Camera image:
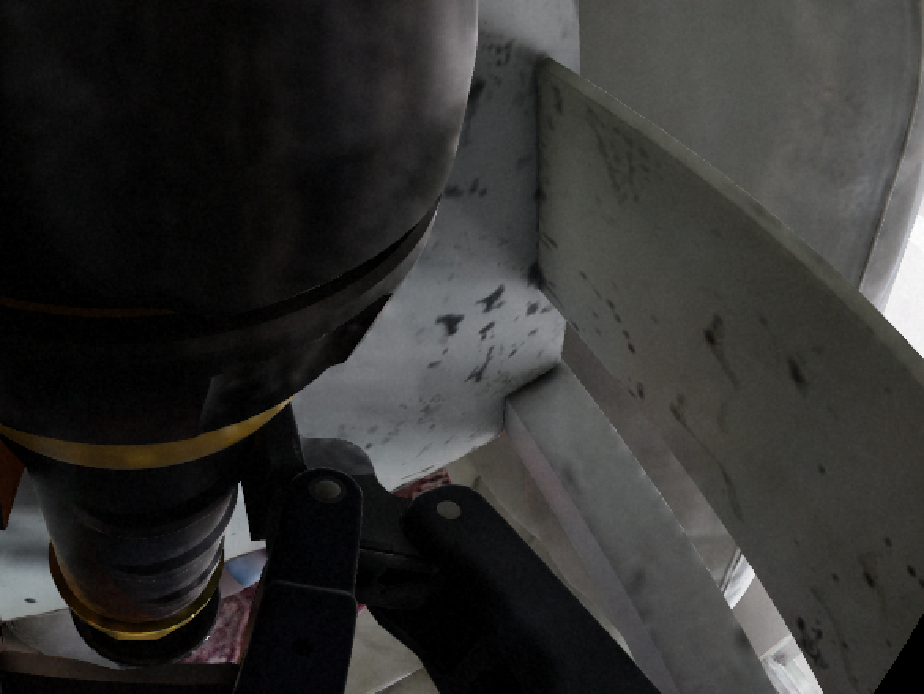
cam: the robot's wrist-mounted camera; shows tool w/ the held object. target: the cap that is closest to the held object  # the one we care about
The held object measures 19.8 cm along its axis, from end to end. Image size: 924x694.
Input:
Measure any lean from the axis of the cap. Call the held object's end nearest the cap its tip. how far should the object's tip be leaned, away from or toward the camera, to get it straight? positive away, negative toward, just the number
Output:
-3°
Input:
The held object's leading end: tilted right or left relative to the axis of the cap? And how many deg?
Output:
0 degrees
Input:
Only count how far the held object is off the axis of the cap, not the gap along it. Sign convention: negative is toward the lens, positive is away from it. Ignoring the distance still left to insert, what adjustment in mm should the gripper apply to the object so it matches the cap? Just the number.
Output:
-1.9
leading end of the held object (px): (137, 575)
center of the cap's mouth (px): (145, 596)
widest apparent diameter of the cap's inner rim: 138 px
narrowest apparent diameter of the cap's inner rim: 121 px
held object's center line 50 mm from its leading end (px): (134, 523)
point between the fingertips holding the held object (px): (136, 373)
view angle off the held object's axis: 16 degrees
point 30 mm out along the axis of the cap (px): (145, 569)
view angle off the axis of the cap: 17 degrees
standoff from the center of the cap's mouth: 19.0 mm
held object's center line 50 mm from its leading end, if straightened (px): (135, 513)
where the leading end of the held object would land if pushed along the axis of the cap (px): (137, 591)
